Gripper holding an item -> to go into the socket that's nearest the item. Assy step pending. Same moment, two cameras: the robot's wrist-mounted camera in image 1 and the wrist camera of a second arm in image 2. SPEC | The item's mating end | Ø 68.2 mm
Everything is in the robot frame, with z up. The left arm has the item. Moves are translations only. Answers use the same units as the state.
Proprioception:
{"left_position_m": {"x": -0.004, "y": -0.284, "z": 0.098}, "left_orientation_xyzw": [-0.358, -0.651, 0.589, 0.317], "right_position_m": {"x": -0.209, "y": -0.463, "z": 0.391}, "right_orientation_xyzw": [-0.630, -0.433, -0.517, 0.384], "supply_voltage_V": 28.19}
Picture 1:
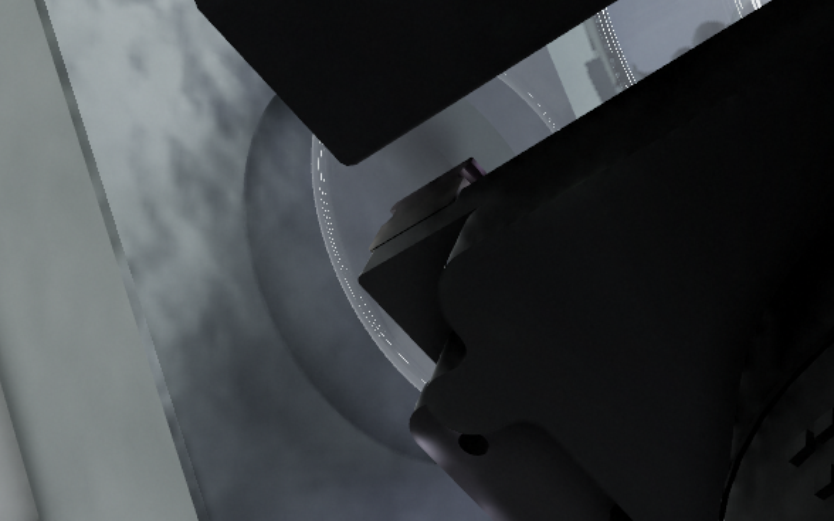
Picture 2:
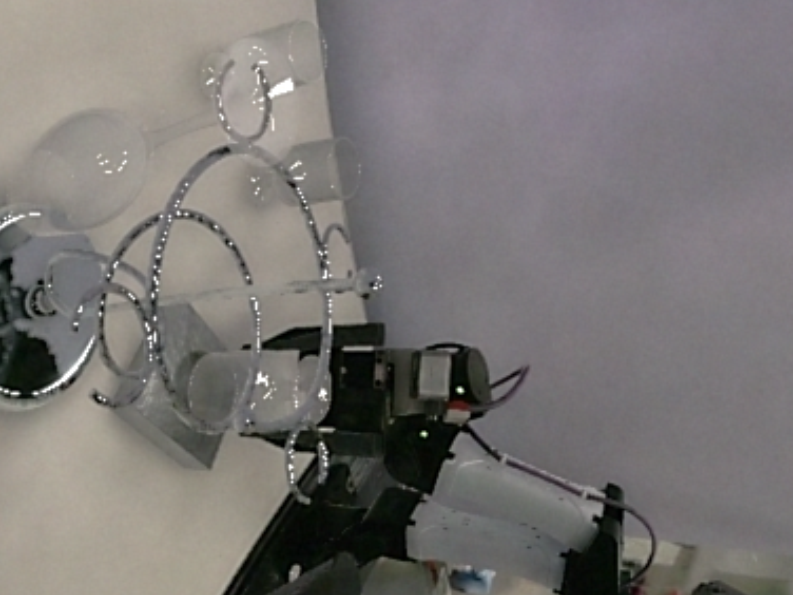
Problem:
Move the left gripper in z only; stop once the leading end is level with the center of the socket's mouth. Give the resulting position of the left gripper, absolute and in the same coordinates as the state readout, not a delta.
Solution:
{"x": -0.004, "y": -0.284, "z": 0.082}
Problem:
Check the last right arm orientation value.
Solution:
[-0.630, -0.433, -0.517, 0.384]
